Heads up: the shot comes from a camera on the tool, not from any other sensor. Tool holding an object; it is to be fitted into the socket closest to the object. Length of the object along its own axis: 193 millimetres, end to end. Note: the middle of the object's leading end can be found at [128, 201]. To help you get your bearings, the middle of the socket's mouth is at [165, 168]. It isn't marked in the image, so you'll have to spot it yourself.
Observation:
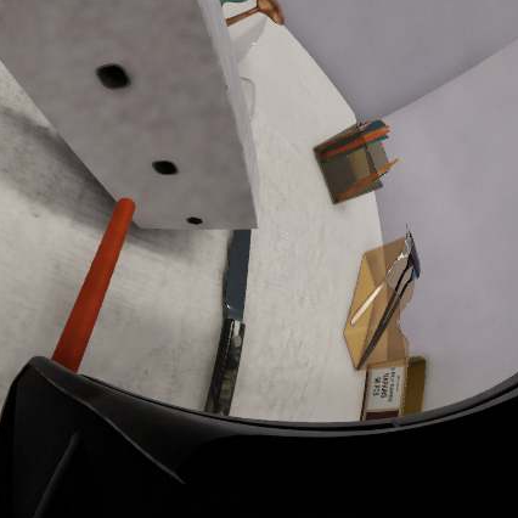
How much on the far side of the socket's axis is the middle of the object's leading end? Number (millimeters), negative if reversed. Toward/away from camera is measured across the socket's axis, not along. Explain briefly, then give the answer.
Leading end at [128, 201], socket at [165, 168]
Gap along the axis ≈ 20.7 mm
Pushed straight in, it lands at [143, 145]
Its miss has a component of 16.7 px nearer to the camera
Scale that way ≈ 1.72 px/mm
Offset = 16.7 / 1.72 = 9.7 mm
=> -9.7
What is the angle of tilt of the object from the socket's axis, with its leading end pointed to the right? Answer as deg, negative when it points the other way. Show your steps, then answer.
Leading end at [128, 201]
30 mm back along its center line: [90, 298]
If it were straight, that would be at [99, 302]
The difference has a component of 9.3 px to the left
At about 4.02 px/mm, that's 9.3 / 4.02 = 2.3 mm
Its rear end leans asin(2.3 / 30) = 4° that way, so its leading end points to the right
=> +4
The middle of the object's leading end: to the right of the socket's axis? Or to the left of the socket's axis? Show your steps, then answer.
Leading end at [128, 201], socket at [165, 168]
Gap along the axis ≈ 20.7 mm
Pushed straight in, it lands at [143, 145]
Its miss has a component of 26.2 px to the left
Scale that way ≈ 2.98 px/mm
Offset = 26.2 / 2.98 = 8.8 mm
=> left
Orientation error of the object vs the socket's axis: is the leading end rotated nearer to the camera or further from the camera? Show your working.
Leading end at [128, 201]
30 mm back along its center line: [90, 298]
If it were straight, that would be at [99, 302]
The difference has a component of 1.1 px nearer to the camera
At about 0.57 px/mm, that's 1.1 / 0.57 = 1.9 mm
Its rear end leans asin(1.9 / 30) = 4° that way, so its leading end points further from the camera
=> further
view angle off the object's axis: 60°
